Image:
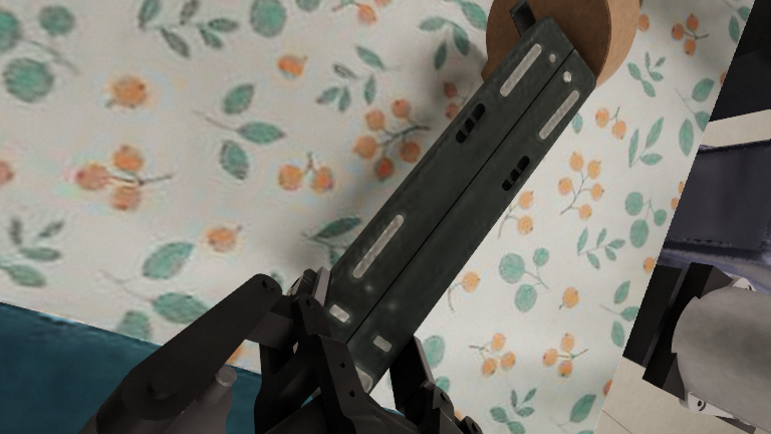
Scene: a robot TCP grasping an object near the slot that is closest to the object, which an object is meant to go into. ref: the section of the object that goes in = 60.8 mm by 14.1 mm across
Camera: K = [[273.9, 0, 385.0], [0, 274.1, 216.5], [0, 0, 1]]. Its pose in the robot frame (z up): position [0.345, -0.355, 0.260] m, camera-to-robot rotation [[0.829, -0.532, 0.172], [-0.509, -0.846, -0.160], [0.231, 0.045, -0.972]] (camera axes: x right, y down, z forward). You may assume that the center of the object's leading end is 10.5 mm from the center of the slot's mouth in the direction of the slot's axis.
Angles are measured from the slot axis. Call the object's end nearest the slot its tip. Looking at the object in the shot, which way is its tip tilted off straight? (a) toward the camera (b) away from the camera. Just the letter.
b
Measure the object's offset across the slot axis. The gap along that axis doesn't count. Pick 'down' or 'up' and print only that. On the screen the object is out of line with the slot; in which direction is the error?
down
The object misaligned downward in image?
Yes
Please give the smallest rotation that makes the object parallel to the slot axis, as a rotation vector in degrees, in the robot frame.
[0, -1, -18]
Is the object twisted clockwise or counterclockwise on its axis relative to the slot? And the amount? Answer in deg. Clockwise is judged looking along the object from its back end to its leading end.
Clockwise, 1°
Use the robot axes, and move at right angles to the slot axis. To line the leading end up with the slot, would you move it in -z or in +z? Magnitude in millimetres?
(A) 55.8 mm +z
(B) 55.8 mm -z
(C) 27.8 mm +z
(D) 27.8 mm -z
D
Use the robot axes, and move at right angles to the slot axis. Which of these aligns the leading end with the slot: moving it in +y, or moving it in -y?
+y
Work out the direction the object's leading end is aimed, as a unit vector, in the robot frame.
[0.95, 0.31, -0.02]
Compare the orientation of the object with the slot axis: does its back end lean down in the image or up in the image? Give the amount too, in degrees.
Down, 18°
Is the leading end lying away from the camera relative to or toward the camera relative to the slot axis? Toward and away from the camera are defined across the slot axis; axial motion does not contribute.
Toward
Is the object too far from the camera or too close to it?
Too close to the camera, by 28.7 mm.
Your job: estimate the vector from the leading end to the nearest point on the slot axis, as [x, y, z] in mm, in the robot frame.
[0.0, 16.6, -27.8]
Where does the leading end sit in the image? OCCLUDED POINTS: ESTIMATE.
(565, 53)
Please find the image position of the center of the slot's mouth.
(535, 46)
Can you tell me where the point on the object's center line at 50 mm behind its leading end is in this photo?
(525, 104)
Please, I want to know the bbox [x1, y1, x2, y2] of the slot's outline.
[511, 0, 560, 87]
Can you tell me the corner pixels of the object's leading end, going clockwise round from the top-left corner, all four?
(533, 27), (550, 14), (597, 78), (578, 86)
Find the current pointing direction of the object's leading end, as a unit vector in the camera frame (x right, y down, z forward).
[0.62, -0.77, 0.14]
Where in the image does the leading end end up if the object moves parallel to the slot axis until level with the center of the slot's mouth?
(576, 46)
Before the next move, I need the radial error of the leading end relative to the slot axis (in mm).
32.4 mm
